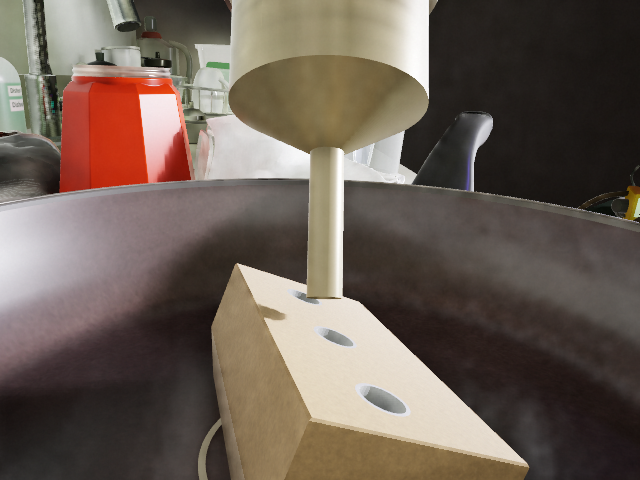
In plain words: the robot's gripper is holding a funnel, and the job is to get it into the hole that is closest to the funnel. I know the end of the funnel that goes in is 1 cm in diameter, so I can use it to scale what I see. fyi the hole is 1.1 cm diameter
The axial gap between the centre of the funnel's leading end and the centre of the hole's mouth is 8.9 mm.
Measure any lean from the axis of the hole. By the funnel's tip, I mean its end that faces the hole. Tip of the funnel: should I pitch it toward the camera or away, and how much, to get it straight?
Away, 17°
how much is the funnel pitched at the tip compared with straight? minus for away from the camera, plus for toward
+17°
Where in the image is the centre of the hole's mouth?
[335, 336]
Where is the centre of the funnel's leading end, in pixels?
[324, 298]
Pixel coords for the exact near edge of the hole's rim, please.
[333, 342]
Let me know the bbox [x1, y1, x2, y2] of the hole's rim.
[316, 327, 353, 346]
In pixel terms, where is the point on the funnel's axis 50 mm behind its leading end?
[327, 129]
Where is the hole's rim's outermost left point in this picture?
[316, 329]
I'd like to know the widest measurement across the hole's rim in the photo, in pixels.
39 px
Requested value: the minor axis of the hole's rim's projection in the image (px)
11 px
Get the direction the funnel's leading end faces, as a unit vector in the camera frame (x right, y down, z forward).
[-0.02, 0.98, -0.19]
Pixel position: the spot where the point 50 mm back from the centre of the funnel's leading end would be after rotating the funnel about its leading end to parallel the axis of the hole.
[393, 128]
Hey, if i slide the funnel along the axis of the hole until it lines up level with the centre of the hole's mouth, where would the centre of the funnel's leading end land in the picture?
[312, 326]
